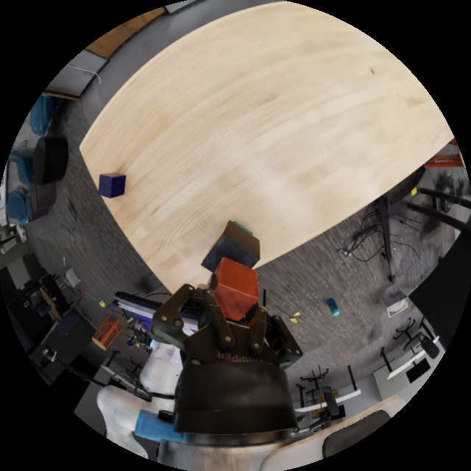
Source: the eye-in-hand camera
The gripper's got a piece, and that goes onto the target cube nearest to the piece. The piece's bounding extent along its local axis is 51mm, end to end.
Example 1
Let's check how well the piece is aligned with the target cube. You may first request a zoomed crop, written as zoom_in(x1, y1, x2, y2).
zoom_in(160, 180, 300, 320)
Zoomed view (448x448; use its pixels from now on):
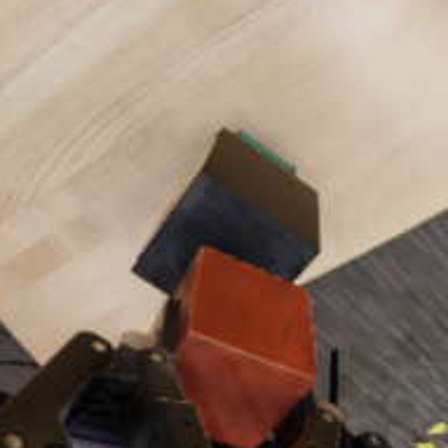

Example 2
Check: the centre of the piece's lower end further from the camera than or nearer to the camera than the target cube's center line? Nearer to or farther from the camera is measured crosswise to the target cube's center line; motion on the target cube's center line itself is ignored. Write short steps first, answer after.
Leading end at (230, 308), target cube at (221, 263)
Gap along the axis ≈ 25.5 mm
Pushed straight on, it lands at (237, 277)
Its miss has a component of 9.7 px further from the camera
Scale that way ≈ 1.8 px/mm
Offset = 9.7 / 1.8 = 5.4 mm
=> Further

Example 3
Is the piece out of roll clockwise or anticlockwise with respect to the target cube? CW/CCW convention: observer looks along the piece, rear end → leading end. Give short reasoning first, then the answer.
Across its leading end, its midline runs from (178, 286) to (281, 328)
Matched to the target cube, that would run from (181, 281) to (277, 333)
So it's rolled about 8° anticlockwise
=> Anticlockwise

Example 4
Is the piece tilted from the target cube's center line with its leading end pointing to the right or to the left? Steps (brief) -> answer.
Leading end at (230, 308)
50 mm back along its center line: (224, 397)
If it were straight, that would be at (212, 389)
The difference has a component of 13.7 px to the right
At about 2.82 px/mm, that's 13.7 / 2.82 = 4.9 mm
Its rear end leans asin(4.9 / 50) = 6° that way, so its leading end points to the left
=> Left

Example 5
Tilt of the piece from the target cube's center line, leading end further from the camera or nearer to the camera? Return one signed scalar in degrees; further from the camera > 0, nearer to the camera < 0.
-3

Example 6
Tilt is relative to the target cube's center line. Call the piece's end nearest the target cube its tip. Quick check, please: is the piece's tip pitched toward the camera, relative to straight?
Yes
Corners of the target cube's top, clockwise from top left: (200, 169), (322, 251), (239, 341), (128, 271)
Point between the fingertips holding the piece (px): (226, 338)
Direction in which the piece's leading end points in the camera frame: [0.03, -0.43, 0.90]
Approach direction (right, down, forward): [0.11, -0.37, 0.92]
